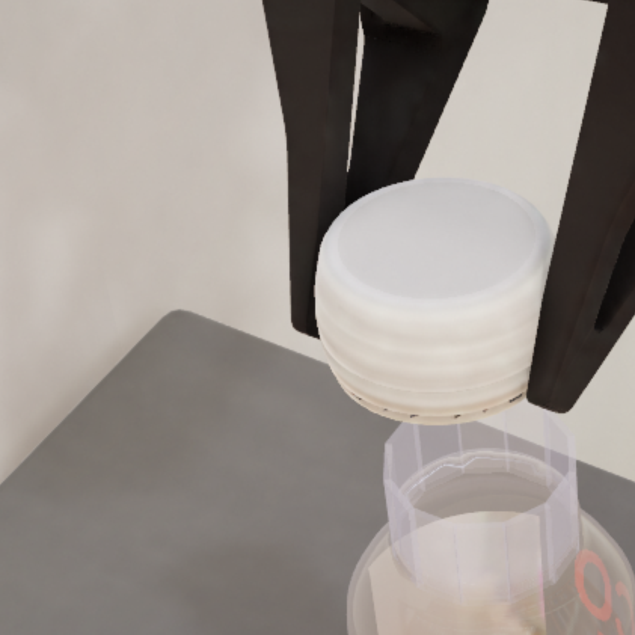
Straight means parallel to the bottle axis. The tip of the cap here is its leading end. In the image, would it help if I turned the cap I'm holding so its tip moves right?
Yes
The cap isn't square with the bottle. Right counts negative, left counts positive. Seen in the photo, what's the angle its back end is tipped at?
-2°
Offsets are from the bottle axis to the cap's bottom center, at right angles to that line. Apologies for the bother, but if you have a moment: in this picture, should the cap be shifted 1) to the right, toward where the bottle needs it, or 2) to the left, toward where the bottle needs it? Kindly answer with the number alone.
1
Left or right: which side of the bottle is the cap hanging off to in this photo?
left
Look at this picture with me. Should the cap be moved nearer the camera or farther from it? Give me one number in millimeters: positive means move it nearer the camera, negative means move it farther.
-4.3 mm
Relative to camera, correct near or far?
Far
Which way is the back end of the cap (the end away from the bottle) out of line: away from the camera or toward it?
Away from the camera
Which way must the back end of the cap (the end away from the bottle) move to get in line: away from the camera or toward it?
Toward it
